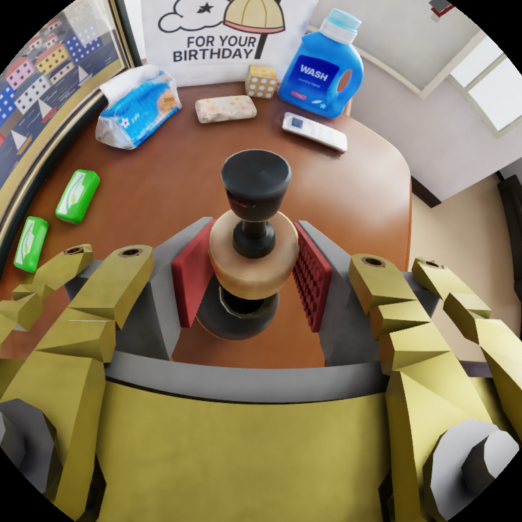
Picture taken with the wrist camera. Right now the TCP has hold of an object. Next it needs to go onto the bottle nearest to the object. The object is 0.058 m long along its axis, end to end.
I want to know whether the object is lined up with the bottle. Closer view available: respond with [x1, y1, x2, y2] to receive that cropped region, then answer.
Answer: [130, 140, 380, 390]
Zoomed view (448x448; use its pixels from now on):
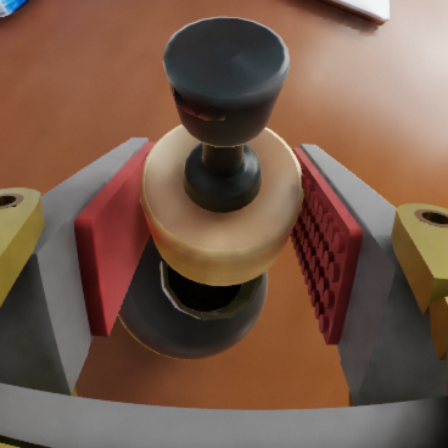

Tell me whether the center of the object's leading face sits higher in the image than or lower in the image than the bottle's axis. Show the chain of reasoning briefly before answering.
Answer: Leading end at (220,220), bottle at (213,269)
Gap along the axis ≈ 17.3 mm
Pushed straight on, it lands at (210,231)
Its miss has a component of 37.2 px toward the top of the picture
Scale that way ≈ 3.2 px/mm
Offset = 37.2 / 3.2 = 11.6 mm
Answer: higher

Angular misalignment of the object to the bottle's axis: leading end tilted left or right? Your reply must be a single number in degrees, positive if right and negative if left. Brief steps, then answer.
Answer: Leading end at (220,220)
50 mm back along its center line: (225,86)
If it were straight, that would be at (282,153)
The difference has a component of 52.2 px left
At about 6.24 px/mm, that's 52.2 / 6.24 = 8.4 mm
Its back end leans asin(8.4 / 50) = 10° that way, so its leading end points right
Answer: 10

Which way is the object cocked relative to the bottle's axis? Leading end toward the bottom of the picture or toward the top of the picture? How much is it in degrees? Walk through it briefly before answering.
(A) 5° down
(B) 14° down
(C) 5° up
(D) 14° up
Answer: Leading end at (220,220)
50 mm back along its center line: (225,86)
If it were straight, that would be at (282,153)
The difference has a component of 67.4 px toward the top of the picture
At about 5.69 px/mm, that's 67.4 / 5.69 = 11.8 mm
Its back end leans asin(11.8 / 50) = 14° that way, so its leading end points toward the bottom of the picture
Answer: B

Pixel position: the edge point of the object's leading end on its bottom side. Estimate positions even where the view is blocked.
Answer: (220,287)

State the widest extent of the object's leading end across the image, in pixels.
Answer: 137

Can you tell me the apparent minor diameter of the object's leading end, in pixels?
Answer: 123

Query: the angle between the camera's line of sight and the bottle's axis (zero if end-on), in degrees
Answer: 11

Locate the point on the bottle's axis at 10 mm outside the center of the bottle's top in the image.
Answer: (218,266)

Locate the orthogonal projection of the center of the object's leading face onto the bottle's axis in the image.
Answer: (223,263)
